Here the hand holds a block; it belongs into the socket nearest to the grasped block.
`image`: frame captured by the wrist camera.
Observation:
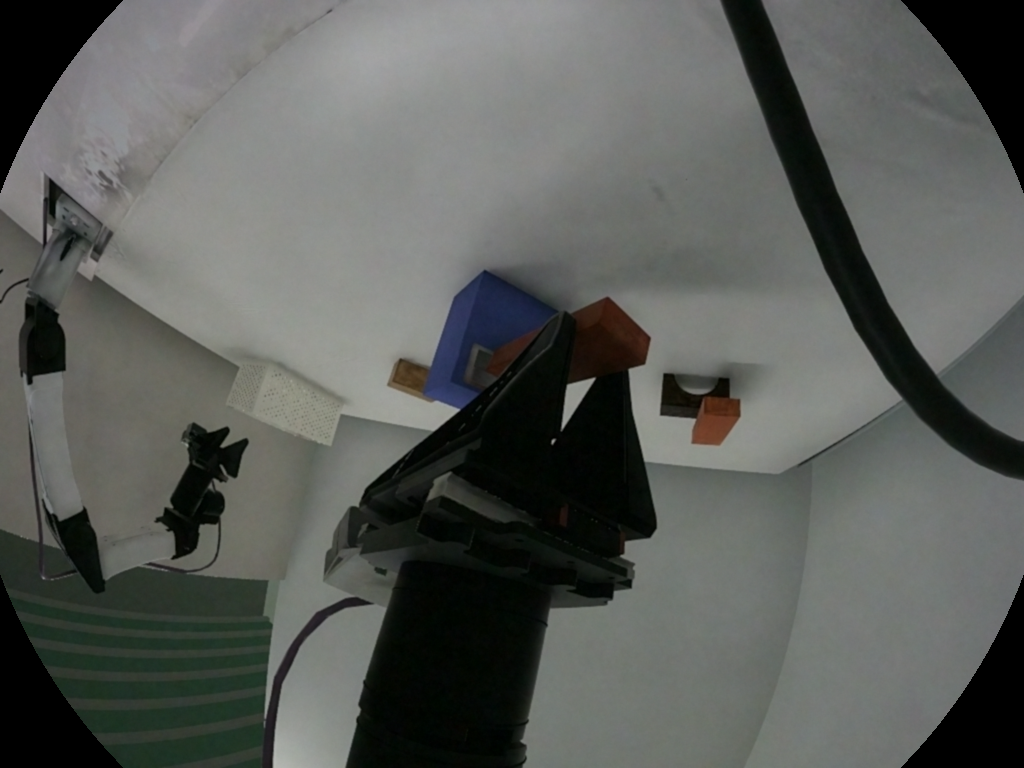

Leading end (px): (509, 373)
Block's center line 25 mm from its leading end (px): (535, 363)
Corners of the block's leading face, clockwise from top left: (494, 349), (532, 375), (524, 396), (484, 370)
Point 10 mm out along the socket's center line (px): (508, 371)
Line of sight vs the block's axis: 34°
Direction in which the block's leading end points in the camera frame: [-0.54, 0.17, 0.83]
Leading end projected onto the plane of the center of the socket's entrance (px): (505, 374)
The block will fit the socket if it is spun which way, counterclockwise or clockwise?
counterclockwise
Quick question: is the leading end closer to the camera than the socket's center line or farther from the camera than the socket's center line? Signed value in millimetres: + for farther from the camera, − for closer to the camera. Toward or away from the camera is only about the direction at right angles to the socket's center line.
3.8
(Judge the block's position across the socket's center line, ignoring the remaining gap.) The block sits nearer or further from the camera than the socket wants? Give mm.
Further, 3.8 mm.
